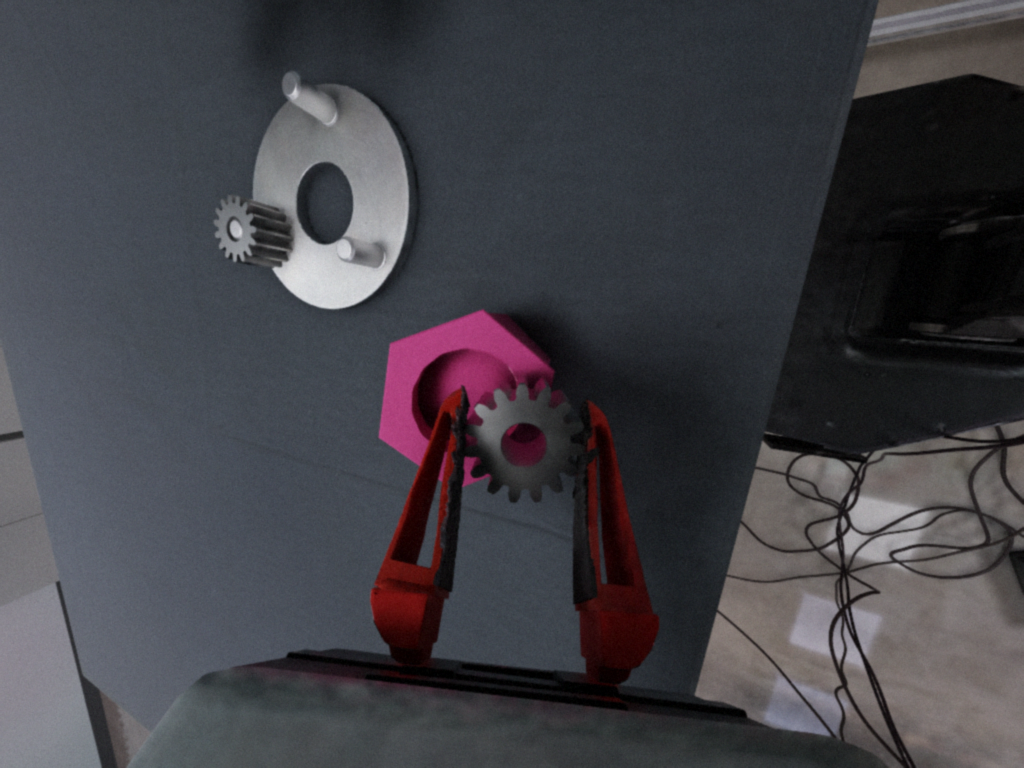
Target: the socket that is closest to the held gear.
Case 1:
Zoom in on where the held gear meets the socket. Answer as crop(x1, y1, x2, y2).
crop(360, 260, 700, 600)
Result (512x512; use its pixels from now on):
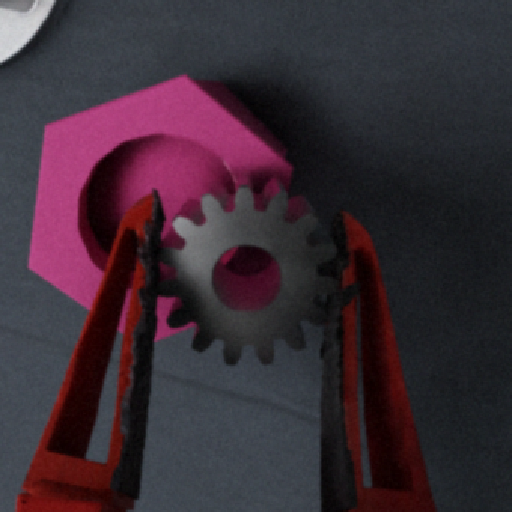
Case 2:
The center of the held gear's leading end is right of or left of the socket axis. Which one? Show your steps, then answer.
Leading end at [246, 249], socket at [162, 216]
Gap along the axis ≈ 8.2 mm
Pushed straight in, it lands at [242, 241]
Its miss has a component of 70.0 px right
Scale that way ≈ 3.5 px/mm
Offset = 70.0 / 3.5 = 20.0 mm
Answer: Right
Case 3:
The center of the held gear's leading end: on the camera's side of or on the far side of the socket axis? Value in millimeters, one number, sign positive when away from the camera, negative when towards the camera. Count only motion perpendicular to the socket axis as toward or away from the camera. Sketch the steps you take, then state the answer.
Leading end at [246, 249], socket at [162, 216]
Gap along the axis ≈ 8.2 mm
Pushed straight in, it lands at [242, 241]
Its miss has a component of 44.7 px away from the camera
Scale that way ≈ 3.37 px/mm
Offset = 44.7 / 3.37 = 13.3 mm
Answer: 13.3
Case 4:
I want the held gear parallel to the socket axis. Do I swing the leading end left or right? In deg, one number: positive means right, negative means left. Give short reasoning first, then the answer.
Leading end at [246, 249]
20 mm back along its center line: [246, 271]
If it were straight, that would be at [259, 274]
The difference has a component of 11.9 px left
At about 4.24 px/mm, that's 11.9 / 4.24 = 2.8 mm
Its rear end leans asin(2.8 / 20) = 8° that way, so its leading end points right
Answer: -8
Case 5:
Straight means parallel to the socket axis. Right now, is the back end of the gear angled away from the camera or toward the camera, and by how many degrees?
Toward the camera, 4 degrees
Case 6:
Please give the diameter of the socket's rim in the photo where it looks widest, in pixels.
167 px
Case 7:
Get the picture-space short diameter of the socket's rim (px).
160 px
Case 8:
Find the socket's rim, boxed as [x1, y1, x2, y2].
[78, 134, 244, 295]
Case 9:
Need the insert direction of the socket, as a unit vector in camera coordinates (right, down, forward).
[-0.12, -0.17, 0.98]
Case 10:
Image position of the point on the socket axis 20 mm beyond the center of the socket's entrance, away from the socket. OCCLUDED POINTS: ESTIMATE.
[162, 235]
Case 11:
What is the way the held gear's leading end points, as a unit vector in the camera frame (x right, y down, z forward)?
[0.03, -0.14, 0.99]
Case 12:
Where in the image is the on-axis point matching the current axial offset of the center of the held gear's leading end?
[162, 223]
